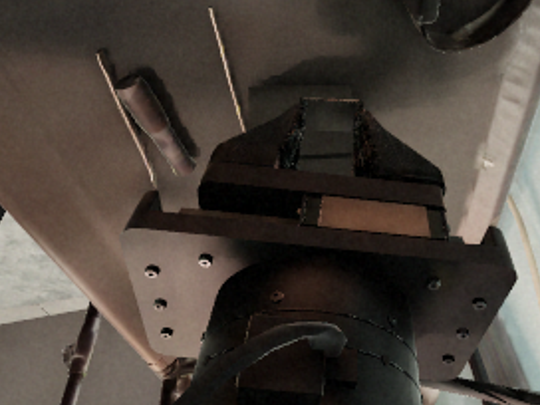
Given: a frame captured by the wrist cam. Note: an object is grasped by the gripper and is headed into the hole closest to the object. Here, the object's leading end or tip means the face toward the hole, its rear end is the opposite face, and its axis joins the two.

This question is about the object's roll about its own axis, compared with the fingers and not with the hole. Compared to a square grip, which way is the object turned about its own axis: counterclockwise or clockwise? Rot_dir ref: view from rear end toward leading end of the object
Counterclockwise
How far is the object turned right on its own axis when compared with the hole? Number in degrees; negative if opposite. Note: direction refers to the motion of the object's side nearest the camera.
-5
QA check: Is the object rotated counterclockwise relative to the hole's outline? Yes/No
No
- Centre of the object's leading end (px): (329, 130)
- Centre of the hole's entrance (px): (326, 156)
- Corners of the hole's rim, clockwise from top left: (295, 155), (355, 152), (356, 157), (296, 160)
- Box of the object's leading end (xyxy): [299, 128, 358, 132]
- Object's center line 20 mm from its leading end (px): (332, 99)
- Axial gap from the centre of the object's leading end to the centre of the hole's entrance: 0.0188 m
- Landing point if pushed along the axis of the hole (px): (325, 156)
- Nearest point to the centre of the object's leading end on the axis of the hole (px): (329, 130)
